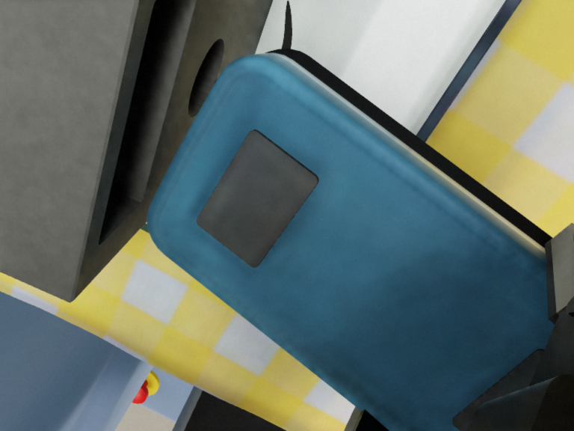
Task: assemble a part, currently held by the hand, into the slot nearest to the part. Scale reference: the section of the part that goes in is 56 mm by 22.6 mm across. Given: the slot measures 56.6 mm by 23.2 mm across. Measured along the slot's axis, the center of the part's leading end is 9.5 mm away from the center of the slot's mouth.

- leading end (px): [202, 132]
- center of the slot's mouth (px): [147, 121]
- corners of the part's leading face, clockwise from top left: [224, 57], [266, 47], [185, 187], [139, 216]
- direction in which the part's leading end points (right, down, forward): [-0.79, -0.61, 0.07]
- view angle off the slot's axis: 73°
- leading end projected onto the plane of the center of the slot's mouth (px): [165, 116]

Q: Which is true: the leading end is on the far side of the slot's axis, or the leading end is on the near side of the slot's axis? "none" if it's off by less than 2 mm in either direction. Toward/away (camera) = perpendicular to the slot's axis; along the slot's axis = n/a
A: far side

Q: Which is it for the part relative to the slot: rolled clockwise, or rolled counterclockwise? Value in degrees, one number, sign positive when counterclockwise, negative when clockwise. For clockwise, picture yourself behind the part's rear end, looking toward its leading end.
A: -1

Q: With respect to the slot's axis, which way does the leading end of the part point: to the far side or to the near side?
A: far side

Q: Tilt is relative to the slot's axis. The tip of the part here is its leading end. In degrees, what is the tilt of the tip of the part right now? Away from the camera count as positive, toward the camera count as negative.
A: +4°

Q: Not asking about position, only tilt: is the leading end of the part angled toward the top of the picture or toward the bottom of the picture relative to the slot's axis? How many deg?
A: 14° up
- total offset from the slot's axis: 12.6 mm
